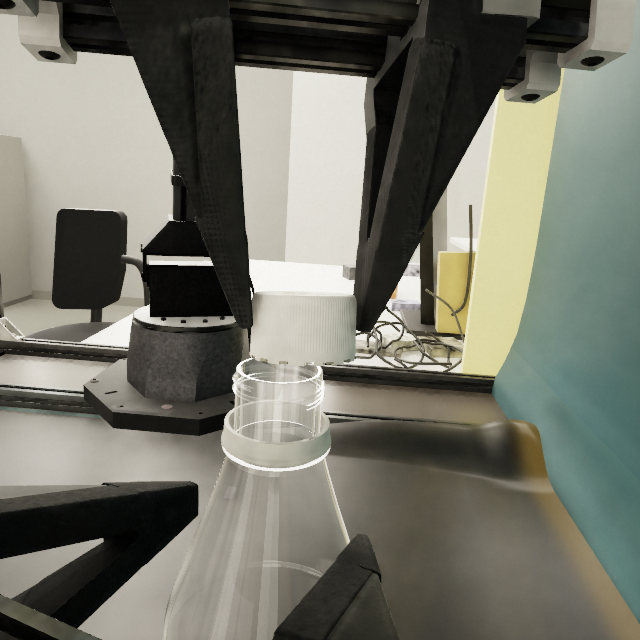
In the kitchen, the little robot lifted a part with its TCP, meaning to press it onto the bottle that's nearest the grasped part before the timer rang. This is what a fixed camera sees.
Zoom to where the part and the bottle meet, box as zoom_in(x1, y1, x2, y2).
zoom_in(170, 240, 380, 450)
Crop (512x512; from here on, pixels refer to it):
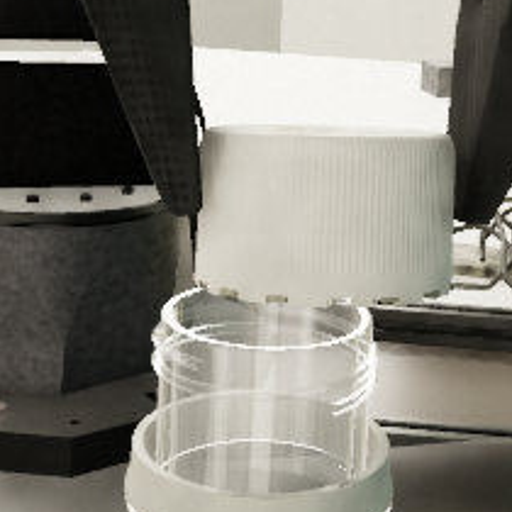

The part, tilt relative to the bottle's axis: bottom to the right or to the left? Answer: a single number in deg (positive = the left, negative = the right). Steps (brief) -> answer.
Bottom at x=324, y=284
10 mm back along its center line: x=326, y=200
If it were straight, that would be at x=328, y=203
The difference has a component of 2.1 px to the left
At about 8.56 px/mm, that's 2.1 / 8.56 = 0.2 mm
Its top leans asin(0.2 / 10) = 1° that way, so its bottom points to the right
Answer: -1

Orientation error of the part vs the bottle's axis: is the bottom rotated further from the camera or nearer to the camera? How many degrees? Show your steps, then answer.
Bottom at x=324, y=284
10 mm back along its center line: x=326, y=200
If it were straight, that would be at x=328, y=203
The difference has a component of 3.2 px further from the camera
At about 2.12 px/mm, that's 3.2 / 2.12 = 1.5 mm
Its top leans asin(1.5 / 10) = 9° that way, so its bottom points nearer to the camera
Answer: 9° nearer

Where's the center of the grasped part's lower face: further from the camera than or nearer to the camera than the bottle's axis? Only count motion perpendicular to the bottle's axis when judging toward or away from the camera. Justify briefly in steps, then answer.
Bottom at x=324, y=284, bottle at x=267, y=313
Gap along the axis ≈ 2.6 mm
Pushed straight on, it lands at x=322, y=305
Its miss has a component of 9.9 px further from the camera
Scale that way ≈ 2.79 px/mm
Offset = 9.9 / 2.79 = 3.5 mm
Answer: further
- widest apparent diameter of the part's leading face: 261 px
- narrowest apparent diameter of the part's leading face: 42 px
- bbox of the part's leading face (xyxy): [192, 265, 453, 308]
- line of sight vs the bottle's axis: 71°
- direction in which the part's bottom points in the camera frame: [-0.03, 1.00, 0.09]
